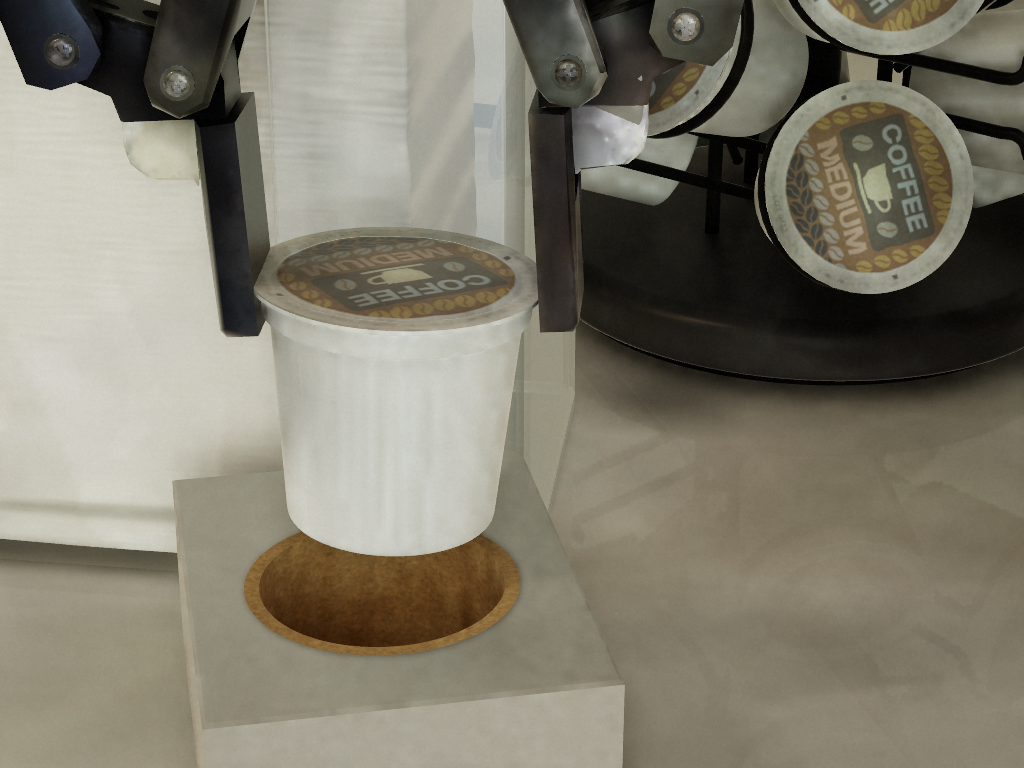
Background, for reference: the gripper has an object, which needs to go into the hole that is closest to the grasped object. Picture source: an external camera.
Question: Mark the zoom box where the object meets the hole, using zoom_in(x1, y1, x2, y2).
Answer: zoom_in(30, 228, 570, 768)
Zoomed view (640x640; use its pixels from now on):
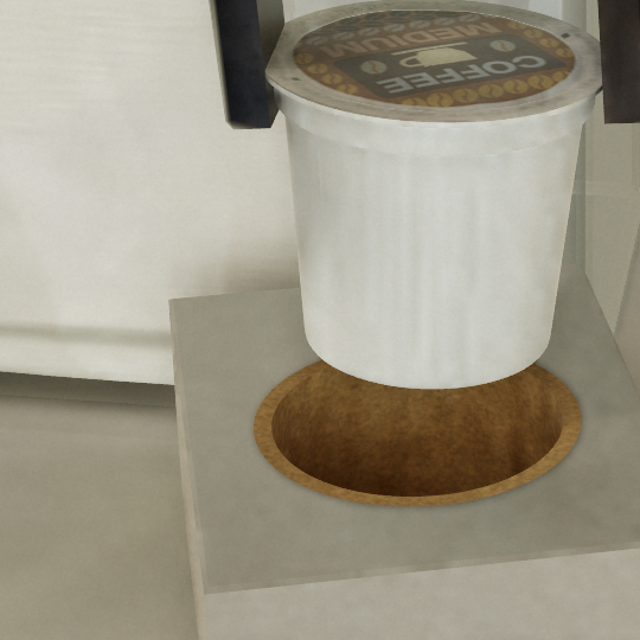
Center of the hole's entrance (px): (417, 419)
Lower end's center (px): (427, 335)
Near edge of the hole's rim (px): (419, 496)
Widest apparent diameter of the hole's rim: 291 px
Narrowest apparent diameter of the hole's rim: 146 px
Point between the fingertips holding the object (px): (441, 121)
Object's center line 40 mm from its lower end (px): (434, 86)
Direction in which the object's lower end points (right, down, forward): [-0.05, 0.92, 0.39]
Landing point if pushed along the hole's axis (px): (429, 388)
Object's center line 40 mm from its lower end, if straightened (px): (422, 90)
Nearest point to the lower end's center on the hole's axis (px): (416, 365)

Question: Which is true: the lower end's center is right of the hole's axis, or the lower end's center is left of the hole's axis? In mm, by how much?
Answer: Right, 1.8 mm

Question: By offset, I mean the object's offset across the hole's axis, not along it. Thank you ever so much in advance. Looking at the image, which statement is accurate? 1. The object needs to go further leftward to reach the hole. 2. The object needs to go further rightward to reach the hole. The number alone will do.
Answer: 1

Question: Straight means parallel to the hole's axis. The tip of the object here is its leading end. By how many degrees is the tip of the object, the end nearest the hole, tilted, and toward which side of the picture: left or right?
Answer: 3° to the left

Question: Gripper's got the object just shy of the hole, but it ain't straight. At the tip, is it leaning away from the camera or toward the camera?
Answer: Toward

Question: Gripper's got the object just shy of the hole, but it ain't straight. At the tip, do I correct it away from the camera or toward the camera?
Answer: Away

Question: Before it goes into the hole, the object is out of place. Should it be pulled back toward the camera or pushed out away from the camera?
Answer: Pulled back

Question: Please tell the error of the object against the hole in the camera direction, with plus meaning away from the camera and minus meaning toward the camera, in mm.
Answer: +9.1 mm
